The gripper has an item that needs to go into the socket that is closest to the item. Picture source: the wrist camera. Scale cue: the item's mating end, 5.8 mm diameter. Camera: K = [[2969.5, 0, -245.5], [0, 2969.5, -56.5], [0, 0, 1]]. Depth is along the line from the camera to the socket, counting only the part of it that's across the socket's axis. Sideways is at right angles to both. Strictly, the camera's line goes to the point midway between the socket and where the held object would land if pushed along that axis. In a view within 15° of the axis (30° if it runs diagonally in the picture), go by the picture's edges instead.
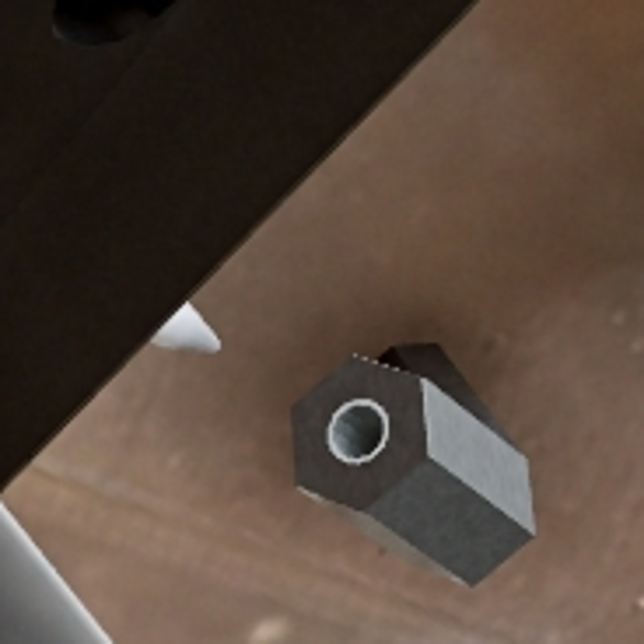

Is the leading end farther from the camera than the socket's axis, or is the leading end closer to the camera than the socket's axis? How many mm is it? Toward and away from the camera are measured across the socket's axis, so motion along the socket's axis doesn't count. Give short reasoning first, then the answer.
Leading end at [211, 345], socket at [358, 431]
Gap along the axis ≈ 37.2 mm
Pushed straight in, it lands at [360, 453]
Its miss has a component of 14.8 px closer to the camera
Scale that way ≈ 7.31 px/mm
Offset = 14.8 / 7.31 = 2.0 mm
Final answer: 2.0 mm closer
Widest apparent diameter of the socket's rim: 57 px
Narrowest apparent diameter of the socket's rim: 49 px
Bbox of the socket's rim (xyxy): [332, 404, 384, 458]
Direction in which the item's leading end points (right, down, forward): [0.50, 0.32, 0.80]
